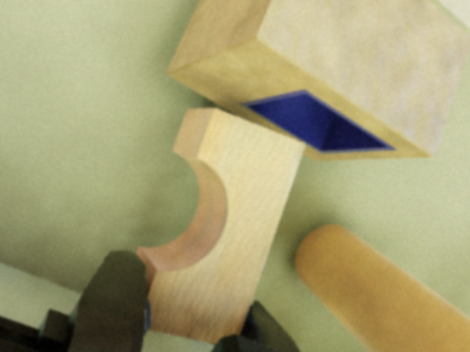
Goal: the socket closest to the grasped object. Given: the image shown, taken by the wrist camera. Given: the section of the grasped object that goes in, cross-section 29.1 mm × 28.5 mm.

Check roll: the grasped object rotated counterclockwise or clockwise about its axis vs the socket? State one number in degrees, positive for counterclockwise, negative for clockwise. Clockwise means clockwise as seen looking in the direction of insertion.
6.5
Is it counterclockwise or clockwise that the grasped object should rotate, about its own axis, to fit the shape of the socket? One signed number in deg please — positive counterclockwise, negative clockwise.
-6.5
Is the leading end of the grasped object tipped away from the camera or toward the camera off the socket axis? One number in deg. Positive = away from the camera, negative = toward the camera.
-10.8
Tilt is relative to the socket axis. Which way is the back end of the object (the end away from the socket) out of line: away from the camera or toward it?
Away from the camera
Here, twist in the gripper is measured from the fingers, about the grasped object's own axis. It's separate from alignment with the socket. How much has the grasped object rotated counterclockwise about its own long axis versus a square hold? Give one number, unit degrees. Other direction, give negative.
-2.0
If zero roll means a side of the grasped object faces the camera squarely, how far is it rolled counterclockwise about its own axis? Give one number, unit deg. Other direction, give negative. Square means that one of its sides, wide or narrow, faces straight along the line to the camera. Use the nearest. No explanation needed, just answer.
-19.4
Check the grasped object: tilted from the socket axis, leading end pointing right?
No
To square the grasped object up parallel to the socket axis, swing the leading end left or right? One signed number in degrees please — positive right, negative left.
2.6
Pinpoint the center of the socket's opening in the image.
x=314, y=125
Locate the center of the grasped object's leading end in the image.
x=243, y=125
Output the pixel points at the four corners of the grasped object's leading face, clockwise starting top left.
x=187, y=108, x=214, y=107, x=306, y=143, x=267, y=139
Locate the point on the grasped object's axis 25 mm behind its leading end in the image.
x=216, y=204
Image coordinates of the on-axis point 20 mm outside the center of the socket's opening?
x=291, y=187
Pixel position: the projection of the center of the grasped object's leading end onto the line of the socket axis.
x=306, y=148
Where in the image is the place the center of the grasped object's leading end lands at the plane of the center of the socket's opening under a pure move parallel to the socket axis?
x=253, y=102
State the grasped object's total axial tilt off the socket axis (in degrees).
11.1
